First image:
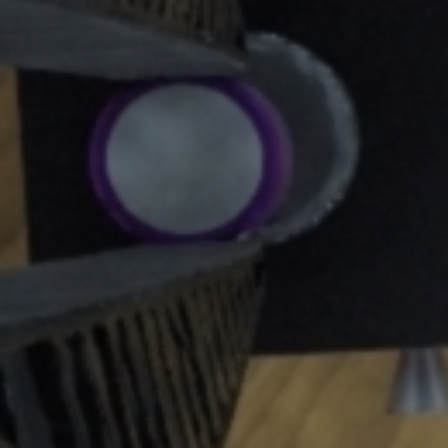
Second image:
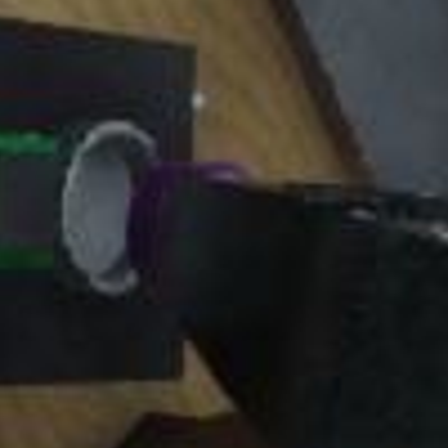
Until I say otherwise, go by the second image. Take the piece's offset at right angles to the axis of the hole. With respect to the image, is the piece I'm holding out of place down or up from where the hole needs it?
down
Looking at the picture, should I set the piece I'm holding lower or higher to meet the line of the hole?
higher
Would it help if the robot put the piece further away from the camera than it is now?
No
